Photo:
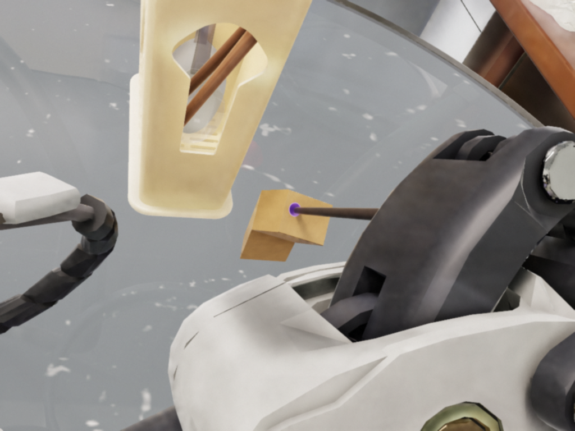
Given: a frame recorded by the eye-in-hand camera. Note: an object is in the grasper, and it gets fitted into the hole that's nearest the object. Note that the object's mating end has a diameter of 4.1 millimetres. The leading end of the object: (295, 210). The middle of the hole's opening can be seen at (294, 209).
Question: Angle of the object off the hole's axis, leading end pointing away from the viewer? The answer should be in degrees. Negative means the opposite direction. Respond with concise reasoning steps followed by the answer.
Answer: Leading end at (295, 210)
50 mm back along its center line: (351, 213)
If it were straight, that would be at (355, 212)
The difference has a component of 4.0 px toward the viewer
At about 1.76 px/mm, that's 4.0 / 1.76 = 2.3 mm
Its back end leans asin(2.3 / 50) = 3° that way, so its leading end points away from the viewer
=> +3
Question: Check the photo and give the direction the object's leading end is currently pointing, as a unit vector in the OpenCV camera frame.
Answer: [-0.48, -0.03, 0.88]
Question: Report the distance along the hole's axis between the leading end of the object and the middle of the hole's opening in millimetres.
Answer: 0.1 mm
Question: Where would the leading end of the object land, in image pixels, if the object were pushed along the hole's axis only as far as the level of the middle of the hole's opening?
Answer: (295, 210)
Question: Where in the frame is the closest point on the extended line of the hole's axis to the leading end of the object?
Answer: (295, 209)
